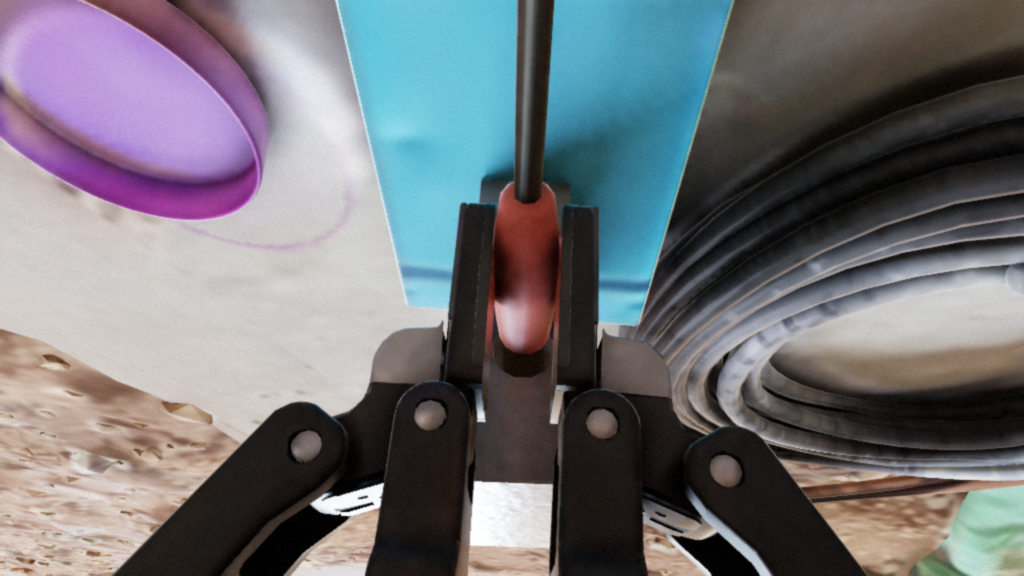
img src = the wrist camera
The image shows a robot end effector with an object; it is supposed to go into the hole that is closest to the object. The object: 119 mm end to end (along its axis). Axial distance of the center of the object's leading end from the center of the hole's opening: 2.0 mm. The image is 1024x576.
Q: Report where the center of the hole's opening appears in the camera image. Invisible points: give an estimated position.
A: (523, 349)
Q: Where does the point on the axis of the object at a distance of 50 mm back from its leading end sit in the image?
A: (529, 195)
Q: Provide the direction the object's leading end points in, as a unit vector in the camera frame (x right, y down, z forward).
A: [0.00, 0.56, 0.83]
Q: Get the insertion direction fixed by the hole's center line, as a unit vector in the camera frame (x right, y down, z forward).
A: [0.00, 0.55, 0.83]
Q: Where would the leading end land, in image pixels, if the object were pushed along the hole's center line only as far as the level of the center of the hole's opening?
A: (523, 340)
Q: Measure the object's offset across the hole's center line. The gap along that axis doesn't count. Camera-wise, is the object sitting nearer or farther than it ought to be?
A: farther
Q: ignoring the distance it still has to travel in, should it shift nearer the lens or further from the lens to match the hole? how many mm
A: nearer the lens, 2.4 mm
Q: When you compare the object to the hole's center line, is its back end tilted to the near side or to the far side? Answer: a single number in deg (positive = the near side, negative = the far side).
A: 0
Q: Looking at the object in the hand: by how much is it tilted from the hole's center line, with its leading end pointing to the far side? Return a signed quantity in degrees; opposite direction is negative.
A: 0
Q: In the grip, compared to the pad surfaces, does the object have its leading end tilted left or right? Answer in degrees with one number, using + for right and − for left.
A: 1
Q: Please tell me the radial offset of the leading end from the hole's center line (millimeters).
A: 2.4 mm
